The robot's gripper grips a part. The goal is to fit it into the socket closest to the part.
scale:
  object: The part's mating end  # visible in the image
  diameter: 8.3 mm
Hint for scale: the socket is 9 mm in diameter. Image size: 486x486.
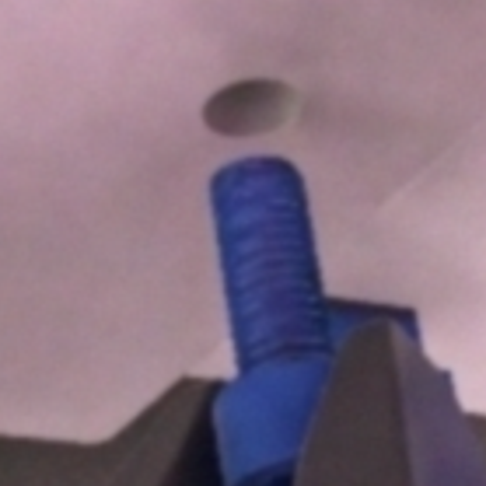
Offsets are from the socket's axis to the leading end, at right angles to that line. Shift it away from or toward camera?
Away
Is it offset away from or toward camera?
Toward
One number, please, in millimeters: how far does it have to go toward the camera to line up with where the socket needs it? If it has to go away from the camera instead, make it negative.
-2 mm
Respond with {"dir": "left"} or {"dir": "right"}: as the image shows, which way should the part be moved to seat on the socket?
{"dir": "right"}
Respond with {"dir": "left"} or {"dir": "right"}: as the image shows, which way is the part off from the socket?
{"dir": "left"}
